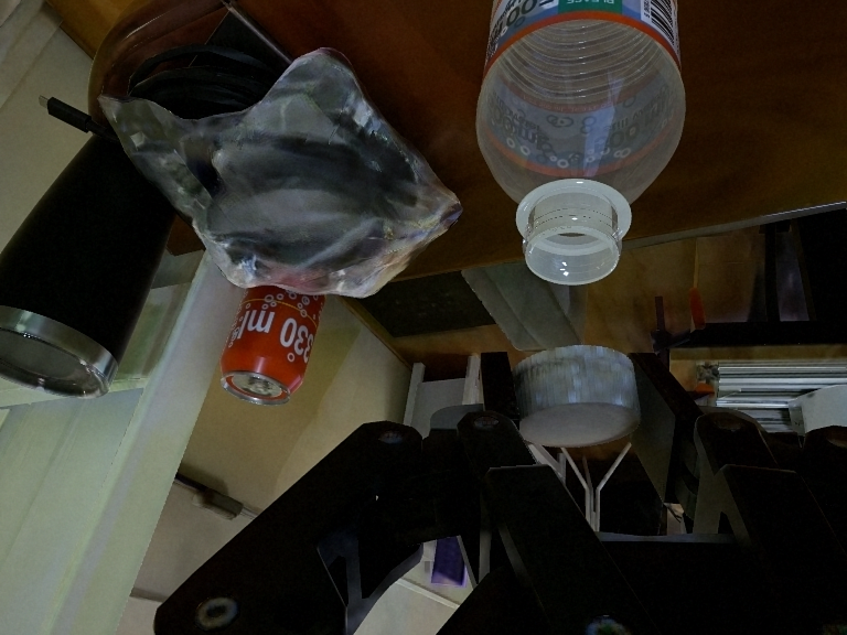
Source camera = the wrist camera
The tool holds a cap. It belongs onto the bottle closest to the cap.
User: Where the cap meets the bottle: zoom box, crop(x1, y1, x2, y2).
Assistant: crop(420, 140, 730, 450)
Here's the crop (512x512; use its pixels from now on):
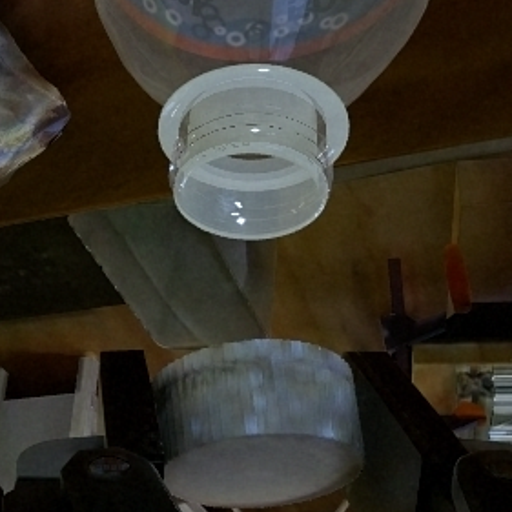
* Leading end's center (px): (248, 385)
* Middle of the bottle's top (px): (249, 197)
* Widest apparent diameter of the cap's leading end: 204 px
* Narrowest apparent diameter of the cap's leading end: 87 px
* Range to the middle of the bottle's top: 18.1 cm
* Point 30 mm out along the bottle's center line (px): (242, 354)
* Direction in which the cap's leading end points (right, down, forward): [0.00, -0.85, 0.52]
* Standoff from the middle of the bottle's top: 33.0 mm
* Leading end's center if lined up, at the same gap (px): (242, 372)
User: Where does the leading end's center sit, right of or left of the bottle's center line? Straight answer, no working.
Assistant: Right
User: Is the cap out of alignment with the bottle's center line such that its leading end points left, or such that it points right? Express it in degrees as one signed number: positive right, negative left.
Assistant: -9
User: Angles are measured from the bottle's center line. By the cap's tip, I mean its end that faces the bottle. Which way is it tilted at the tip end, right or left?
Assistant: left
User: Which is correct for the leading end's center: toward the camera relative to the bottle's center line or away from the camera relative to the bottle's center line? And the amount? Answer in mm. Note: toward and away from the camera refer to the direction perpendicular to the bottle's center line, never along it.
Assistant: Away, 3.9 mm
